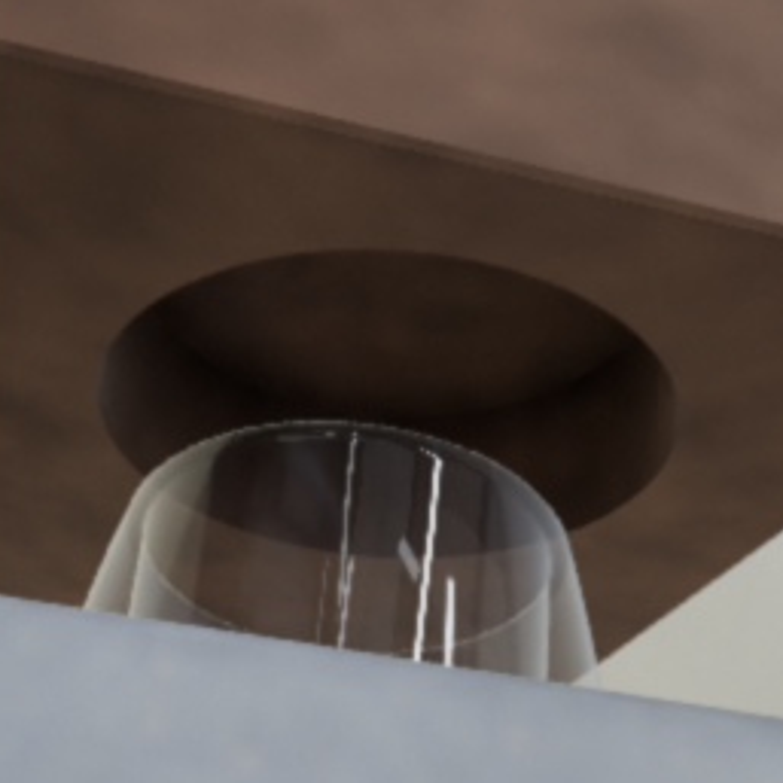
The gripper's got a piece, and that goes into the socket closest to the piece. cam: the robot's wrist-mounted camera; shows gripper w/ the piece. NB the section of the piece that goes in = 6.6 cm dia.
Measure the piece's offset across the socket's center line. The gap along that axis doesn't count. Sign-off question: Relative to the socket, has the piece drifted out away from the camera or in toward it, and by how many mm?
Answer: Out away from the camera, 17.2 mm

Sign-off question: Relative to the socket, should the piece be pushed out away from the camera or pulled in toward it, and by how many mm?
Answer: In toward the camera, 17.2 mm

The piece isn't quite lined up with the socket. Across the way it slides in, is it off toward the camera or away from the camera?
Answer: away

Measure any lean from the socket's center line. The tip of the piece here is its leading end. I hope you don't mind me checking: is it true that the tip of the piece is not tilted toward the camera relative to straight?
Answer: Yes

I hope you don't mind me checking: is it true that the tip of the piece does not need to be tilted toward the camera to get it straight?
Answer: No

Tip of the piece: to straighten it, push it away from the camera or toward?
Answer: Toward

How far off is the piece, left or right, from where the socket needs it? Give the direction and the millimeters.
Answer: 3.3 mm left
